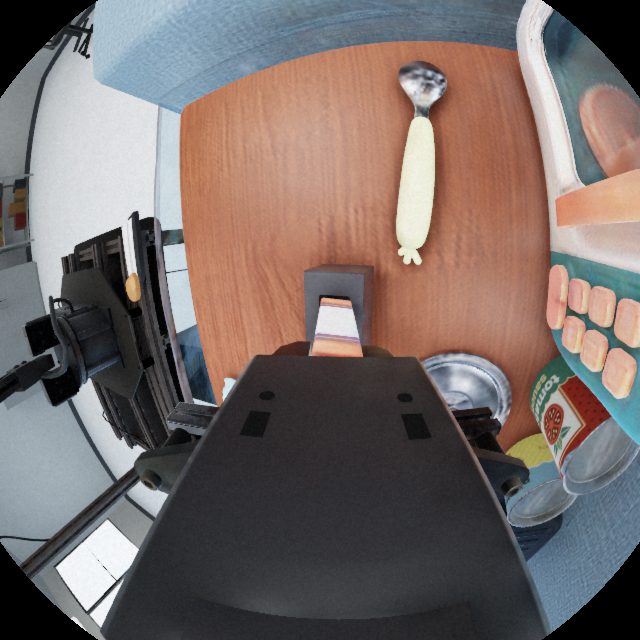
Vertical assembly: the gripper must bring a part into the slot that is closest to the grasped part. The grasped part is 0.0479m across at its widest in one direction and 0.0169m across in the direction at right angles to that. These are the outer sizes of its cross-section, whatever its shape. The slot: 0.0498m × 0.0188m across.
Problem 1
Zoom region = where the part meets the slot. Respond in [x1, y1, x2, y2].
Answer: [240, 270, 390, 420]
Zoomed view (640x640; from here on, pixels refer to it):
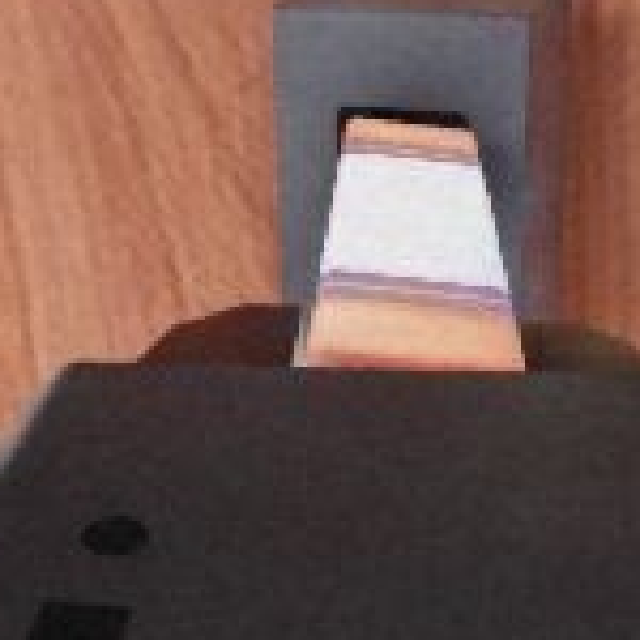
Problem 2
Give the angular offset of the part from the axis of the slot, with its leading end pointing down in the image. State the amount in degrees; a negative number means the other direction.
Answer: 0
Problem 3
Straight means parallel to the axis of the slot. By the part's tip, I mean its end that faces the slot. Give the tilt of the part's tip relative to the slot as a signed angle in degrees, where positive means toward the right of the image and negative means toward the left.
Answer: -17°
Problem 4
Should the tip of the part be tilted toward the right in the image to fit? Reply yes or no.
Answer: yes
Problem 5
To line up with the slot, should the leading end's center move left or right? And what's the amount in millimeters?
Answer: 0.4 mm right
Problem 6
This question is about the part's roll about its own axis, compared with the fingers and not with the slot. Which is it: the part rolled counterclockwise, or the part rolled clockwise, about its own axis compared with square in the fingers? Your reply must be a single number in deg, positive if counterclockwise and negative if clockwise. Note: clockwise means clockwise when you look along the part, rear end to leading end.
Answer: -6
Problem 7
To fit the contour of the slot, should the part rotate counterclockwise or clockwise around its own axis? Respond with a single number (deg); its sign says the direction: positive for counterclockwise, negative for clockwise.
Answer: +7
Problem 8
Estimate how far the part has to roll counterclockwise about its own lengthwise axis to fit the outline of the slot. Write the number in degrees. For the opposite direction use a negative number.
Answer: +7
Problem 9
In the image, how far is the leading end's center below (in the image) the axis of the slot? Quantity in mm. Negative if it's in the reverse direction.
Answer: -0.3
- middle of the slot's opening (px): x=402, y=280
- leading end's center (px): x=391, y=288
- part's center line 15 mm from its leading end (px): x=389, y=334
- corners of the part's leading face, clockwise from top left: x=347, y=114, x=475, y=129, x=428, y=443, x=314, y=430
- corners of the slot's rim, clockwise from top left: x=336, y=104, x=469, y=113, x=462, y=442, x=343, y=424
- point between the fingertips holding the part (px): x=393, y=430
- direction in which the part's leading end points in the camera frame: [0.05, -0.33, 0.94]
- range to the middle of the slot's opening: 16.2 cm
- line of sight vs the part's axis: 23°
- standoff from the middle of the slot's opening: 4.1 mm
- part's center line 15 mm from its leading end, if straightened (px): x=355, y=331
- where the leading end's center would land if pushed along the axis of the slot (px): x=399, y=277
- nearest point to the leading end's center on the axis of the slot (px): x=393, y=291
